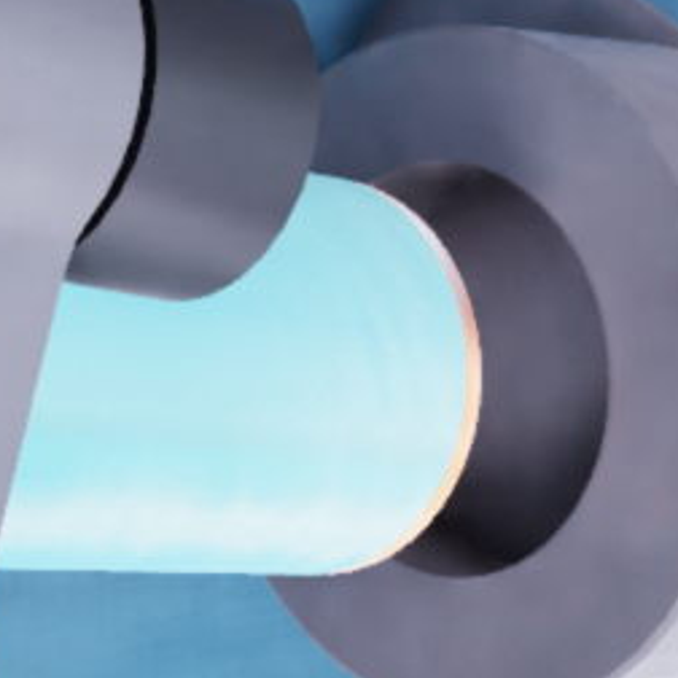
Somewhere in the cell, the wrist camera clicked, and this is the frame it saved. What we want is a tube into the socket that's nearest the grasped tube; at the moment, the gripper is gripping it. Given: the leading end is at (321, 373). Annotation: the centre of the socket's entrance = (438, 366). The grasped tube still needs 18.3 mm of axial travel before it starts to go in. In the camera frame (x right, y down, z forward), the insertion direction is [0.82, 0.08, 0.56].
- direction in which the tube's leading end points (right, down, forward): [0.77, 0.17, 0.61]
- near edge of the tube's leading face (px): (484, 372)
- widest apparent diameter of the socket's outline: 417 px
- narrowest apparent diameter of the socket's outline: 316 px
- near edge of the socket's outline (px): (609, 363)
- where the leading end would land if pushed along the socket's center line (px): (437, 371)
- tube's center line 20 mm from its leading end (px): (194, 361)

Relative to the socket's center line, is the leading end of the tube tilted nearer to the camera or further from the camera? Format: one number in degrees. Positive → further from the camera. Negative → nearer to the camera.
5

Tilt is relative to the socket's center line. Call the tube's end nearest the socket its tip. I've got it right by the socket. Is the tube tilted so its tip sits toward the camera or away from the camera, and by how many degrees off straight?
Tip away from the camera, 5°
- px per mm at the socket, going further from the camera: 6.9
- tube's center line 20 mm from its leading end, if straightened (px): (182, 375)

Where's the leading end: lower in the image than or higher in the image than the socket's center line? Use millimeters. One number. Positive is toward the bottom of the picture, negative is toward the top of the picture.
0.6

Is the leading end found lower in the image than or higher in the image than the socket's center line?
lower
